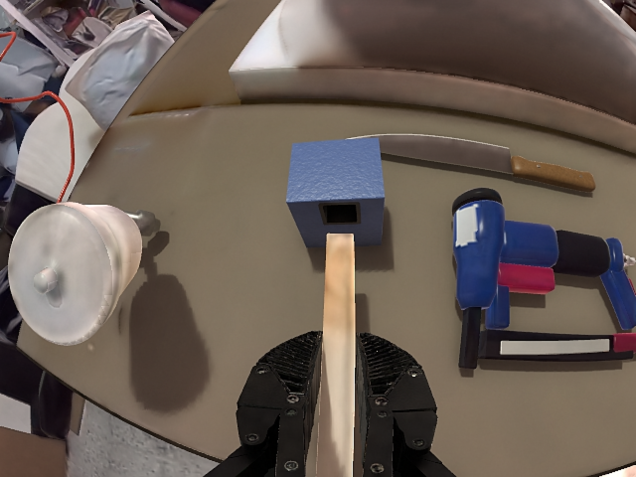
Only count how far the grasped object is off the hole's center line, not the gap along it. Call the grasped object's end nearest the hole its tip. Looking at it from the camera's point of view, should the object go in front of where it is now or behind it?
behind
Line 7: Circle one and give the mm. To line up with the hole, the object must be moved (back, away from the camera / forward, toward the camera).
Back, away from the camera, 6.1 mm
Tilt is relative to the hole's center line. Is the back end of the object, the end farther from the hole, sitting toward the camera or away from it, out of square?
Toward the camera
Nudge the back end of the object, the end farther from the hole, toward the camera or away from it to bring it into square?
Away from it
